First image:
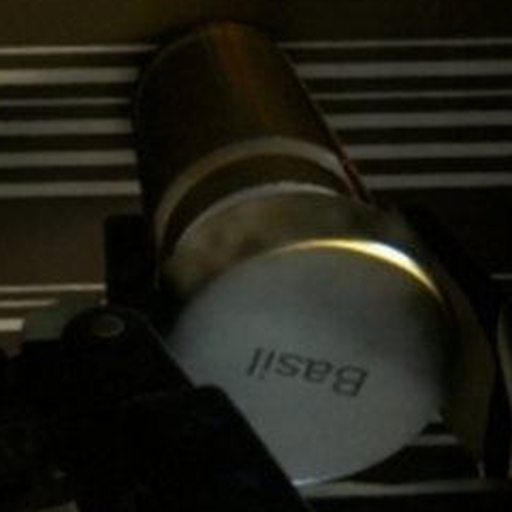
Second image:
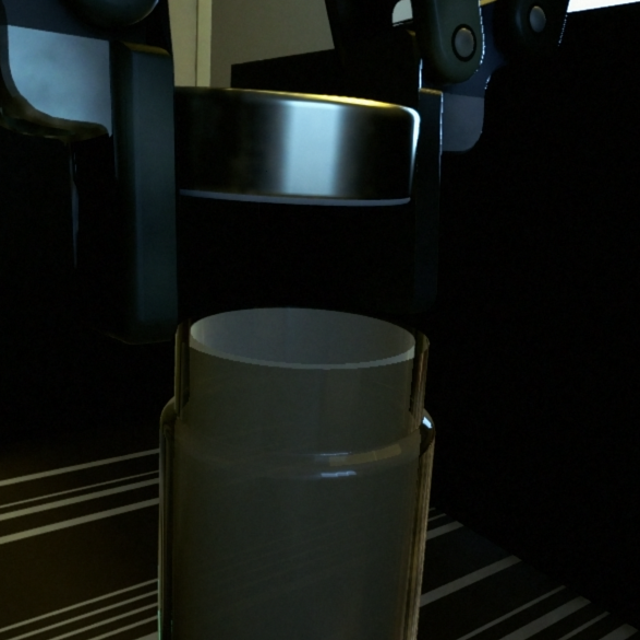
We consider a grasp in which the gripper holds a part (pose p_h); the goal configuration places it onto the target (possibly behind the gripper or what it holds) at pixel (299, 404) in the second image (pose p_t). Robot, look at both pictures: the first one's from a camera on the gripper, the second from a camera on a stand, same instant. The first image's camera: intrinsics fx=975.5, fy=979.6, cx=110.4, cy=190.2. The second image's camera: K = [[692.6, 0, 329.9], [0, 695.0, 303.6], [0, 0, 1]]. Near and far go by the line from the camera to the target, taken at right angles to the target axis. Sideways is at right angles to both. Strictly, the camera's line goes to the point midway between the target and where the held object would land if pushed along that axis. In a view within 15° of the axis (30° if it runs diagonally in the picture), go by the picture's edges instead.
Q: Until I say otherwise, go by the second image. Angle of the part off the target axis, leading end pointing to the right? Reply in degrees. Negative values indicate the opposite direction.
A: 0
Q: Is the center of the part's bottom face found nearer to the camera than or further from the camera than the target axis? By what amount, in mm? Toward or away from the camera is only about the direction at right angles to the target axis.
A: Further, 4.7 mm
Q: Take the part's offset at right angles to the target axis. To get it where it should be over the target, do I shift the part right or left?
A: right
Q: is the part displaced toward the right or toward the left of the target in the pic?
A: toward the left
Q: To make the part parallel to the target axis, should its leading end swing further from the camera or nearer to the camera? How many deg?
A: Nearer, 1°
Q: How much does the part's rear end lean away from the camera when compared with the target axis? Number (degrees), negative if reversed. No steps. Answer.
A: -1
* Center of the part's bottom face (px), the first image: [288, 316]
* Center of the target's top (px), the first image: [264, 249]
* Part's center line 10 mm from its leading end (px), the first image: [301, 355]
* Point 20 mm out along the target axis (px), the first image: [285, 307]
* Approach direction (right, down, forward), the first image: [-0.03, -0.45, 0.89]
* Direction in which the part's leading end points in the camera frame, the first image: [-0.03, -0.46, 0.89]
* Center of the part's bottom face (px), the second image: [270, 191]
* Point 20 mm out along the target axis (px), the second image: [306, 282]
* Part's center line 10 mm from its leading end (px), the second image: [273, 126]
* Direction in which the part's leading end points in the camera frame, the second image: [-0.07, 0.97, 0.22]
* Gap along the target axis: 33.4 mm
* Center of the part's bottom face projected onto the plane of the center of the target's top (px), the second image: [262, 393]
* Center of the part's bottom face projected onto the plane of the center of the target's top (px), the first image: [253, 214]
